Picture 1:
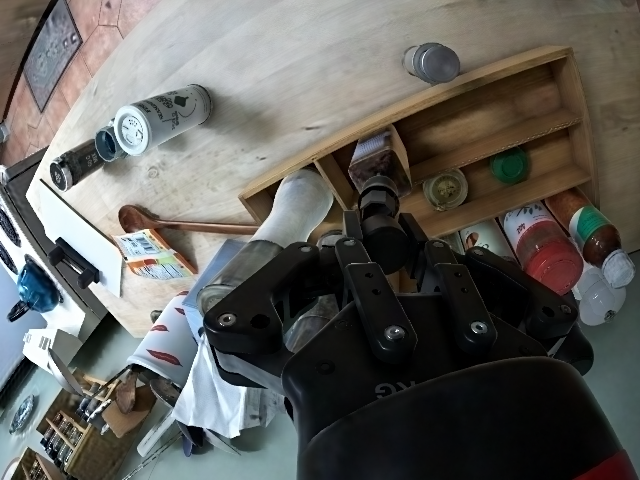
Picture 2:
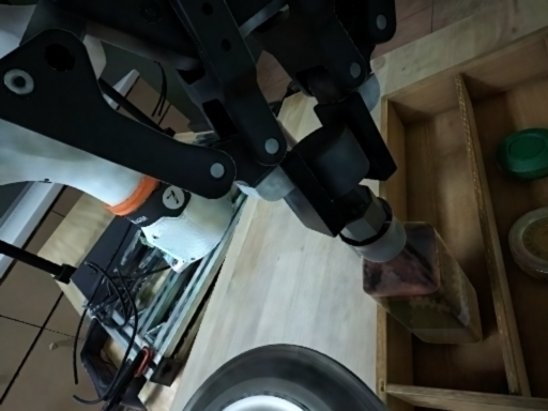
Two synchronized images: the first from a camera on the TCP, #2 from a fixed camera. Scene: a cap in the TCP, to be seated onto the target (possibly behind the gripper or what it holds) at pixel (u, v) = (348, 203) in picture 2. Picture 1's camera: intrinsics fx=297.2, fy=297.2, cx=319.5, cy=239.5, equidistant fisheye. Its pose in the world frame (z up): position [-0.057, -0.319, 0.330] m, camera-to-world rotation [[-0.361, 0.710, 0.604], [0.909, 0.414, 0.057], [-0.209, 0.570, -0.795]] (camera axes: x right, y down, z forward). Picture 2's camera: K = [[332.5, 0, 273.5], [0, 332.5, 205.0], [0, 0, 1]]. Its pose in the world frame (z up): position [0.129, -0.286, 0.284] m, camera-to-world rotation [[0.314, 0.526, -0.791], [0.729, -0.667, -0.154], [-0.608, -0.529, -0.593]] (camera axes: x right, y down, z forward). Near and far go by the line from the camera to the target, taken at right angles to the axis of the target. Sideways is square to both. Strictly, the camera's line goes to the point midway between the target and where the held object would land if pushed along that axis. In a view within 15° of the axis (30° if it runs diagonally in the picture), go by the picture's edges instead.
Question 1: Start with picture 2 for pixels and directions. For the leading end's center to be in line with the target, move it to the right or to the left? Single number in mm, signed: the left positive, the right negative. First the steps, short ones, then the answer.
Leading end at [338, 179], target at [348, 203]
Gap along the axis ≈ 16.4 mm
Pushed straight on, it lands at [357, 201]
Its miss has a component of 8.1 px to the right
Scale that way ≈ 2.37 px/mm
Offset = 8.1 / 2.37 = 3.4 mm
Final answer: 3.4

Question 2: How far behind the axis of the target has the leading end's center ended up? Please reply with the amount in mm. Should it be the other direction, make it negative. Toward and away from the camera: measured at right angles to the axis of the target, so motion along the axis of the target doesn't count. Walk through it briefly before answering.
Picture 2: leading end at [338, 179], target at [348, 203]
Picture 1: leading end at [379, 237], target at [377, 216]
Let g be the gap along the axis, d the offset away from picture 2's camera, and s the offset to the right in picture 2
s ≈ 3.4 mm
In picture 2 it looks 10.0 mm out along the axis: 0.71 g + 0.71 d - 0.01 s = 10.0
In picture 1 it looks 11.3 mm out along the axis: 0.51 g - 0.78 d + 0.36 s = 11.3
Solving: g = 16.4 mm, d = -2.2 mm
Final answer: -2.2

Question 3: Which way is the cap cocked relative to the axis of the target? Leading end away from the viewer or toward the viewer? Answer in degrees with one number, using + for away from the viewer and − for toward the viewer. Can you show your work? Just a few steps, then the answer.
If it were straight, the cap would be seen about 49° from end-on
It's seen about 64° from end-on
Its tail end leans 64 - 49 = 15° away from the viewer, so its leading end points toward the viewer
Final answer: -15
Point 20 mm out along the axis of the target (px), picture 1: [375, 235]
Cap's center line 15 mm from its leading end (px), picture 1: [384, 250]
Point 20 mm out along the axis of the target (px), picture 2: [324, 177]
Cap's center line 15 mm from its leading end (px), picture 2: [318, 149]
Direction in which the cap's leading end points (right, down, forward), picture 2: [0.58, 0.72, 0.39]
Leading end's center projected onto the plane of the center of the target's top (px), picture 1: [380, 222]

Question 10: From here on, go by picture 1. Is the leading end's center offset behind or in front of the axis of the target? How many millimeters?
Behind, 3.5 mm

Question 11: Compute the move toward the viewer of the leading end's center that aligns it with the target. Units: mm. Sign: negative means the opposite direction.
3.5

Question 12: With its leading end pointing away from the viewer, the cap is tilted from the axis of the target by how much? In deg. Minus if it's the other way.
11

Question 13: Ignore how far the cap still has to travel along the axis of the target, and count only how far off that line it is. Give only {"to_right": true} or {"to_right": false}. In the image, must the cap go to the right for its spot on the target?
{"to_right": false}

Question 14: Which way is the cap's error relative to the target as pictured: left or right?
Right
